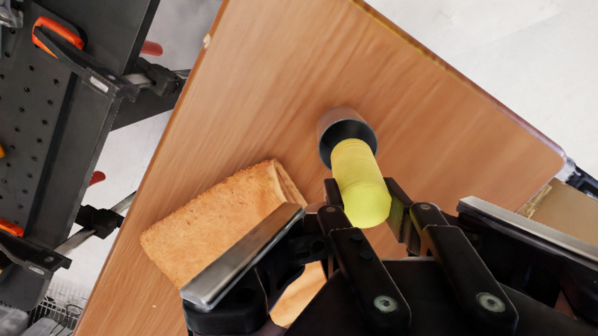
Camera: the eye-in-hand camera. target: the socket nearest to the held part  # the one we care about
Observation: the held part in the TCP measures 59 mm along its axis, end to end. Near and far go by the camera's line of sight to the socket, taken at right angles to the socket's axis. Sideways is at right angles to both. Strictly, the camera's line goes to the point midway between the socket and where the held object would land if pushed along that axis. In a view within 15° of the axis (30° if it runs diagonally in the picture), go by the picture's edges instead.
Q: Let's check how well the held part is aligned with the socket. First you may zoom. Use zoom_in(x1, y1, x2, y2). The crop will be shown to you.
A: zoom_in(280, 100, 420, 240)
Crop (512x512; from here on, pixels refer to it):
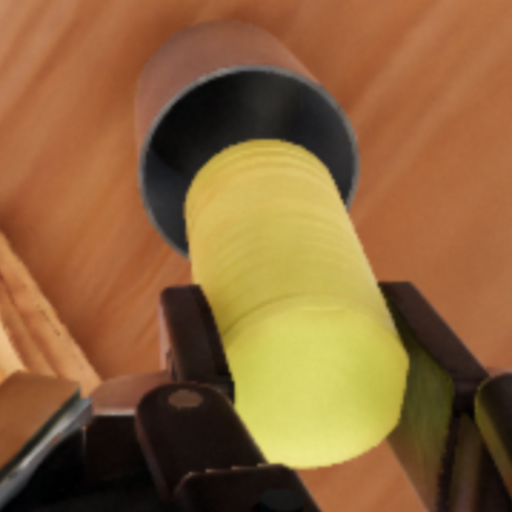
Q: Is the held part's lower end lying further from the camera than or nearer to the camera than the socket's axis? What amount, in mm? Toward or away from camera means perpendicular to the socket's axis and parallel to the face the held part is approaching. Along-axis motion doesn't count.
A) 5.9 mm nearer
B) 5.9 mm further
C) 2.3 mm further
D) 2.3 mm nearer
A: B
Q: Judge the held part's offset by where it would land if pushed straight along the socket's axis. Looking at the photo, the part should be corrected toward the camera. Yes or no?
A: Yes
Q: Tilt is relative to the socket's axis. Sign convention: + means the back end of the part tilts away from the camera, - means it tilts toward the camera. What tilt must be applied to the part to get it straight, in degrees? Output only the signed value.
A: -7.9
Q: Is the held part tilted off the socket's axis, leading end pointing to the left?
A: no
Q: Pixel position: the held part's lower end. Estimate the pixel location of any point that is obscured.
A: [260, 207]
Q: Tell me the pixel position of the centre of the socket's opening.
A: [248, 173]
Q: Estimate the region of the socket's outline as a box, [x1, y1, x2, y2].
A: [144, 70, 352, 269]
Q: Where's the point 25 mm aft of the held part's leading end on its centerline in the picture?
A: [277, 272]
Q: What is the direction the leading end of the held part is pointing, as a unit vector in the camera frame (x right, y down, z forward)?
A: [0.04, -0.49, 0.87]
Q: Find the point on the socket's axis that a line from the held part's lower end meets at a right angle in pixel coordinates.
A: [251, 180]
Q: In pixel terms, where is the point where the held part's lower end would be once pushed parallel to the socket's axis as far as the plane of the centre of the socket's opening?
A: [257, 199]
